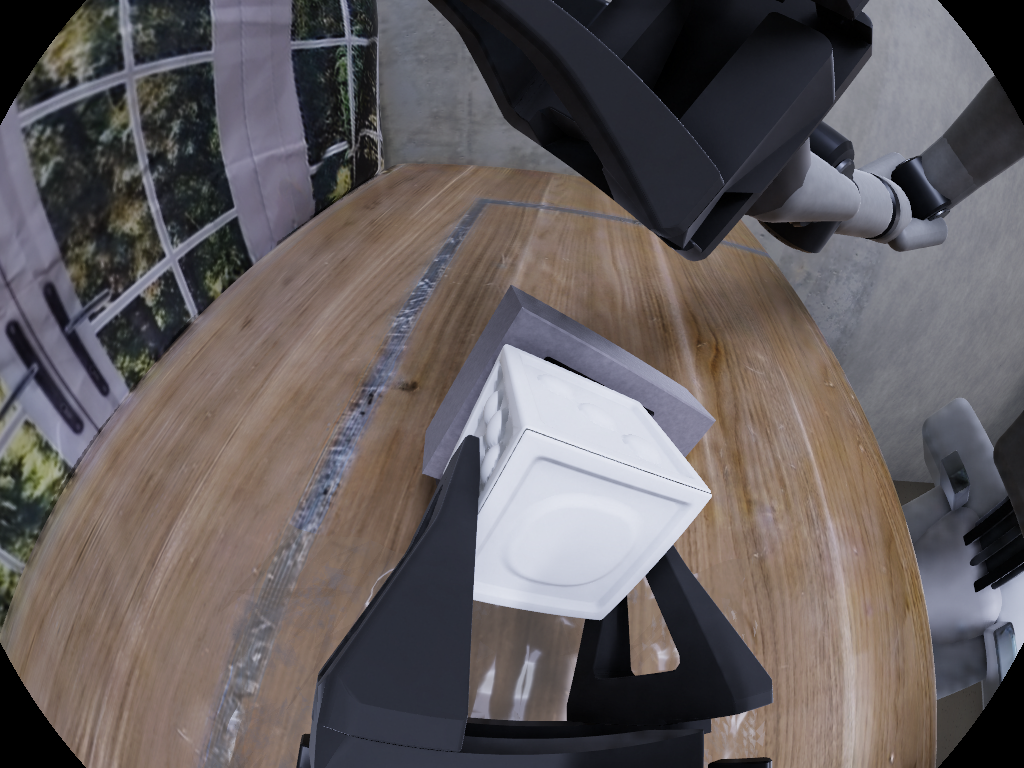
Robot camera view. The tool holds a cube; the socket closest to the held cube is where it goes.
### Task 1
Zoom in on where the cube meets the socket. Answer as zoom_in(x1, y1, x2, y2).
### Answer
zoom_in(330, 240, 770, 680)
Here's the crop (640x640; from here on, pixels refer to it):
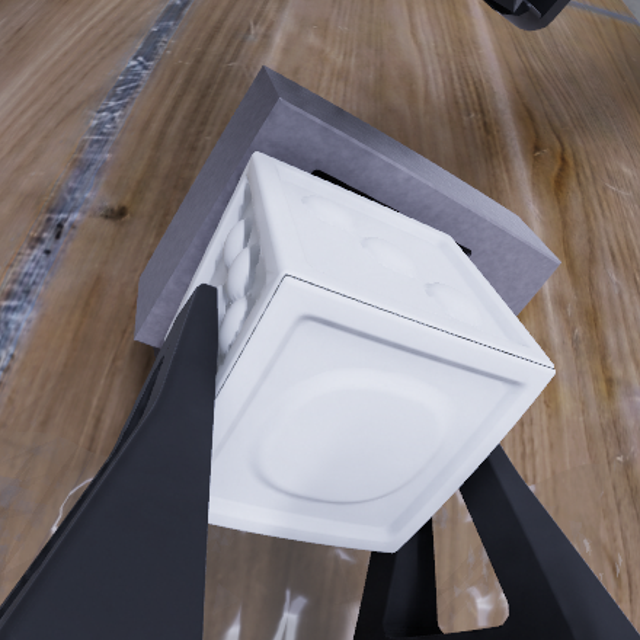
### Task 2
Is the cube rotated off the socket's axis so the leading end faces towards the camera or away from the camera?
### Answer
Away
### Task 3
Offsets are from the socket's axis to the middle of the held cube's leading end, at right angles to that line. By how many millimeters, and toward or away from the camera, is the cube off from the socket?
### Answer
13.1 mm toward the camera.
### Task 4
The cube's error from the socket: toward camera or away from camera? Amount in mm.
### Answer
Toward camera, 13.1 mm.
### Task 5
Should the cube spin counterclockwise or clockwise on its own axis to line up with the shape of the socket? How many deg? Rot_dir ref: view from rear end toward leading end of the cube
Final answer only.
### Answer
Clockwise, 5°
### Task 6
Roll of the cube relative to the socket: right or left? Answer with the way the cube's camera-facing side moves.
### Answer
Left
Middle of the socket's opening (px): (342, 292)
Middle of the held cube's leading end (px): (306, 289)
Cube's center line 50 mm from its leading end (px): (351, 440)
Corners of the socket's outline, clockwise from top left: (315, 167), (473, 251), (361, 384), (205, 331)
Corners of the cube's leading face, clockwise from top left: (253, 148), (451, 234), (346, 395), (163, 338)
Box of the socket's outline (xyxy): [205, 167, 473, 384]
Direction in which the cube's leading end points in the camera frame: [-0.09, -0.40, 0.91]
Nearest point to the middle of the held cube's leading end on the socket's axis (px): (351, 315)
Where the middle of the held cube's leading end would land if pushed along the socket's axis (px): (299, 266)
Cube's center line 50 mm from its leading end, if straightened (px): (358, 456)
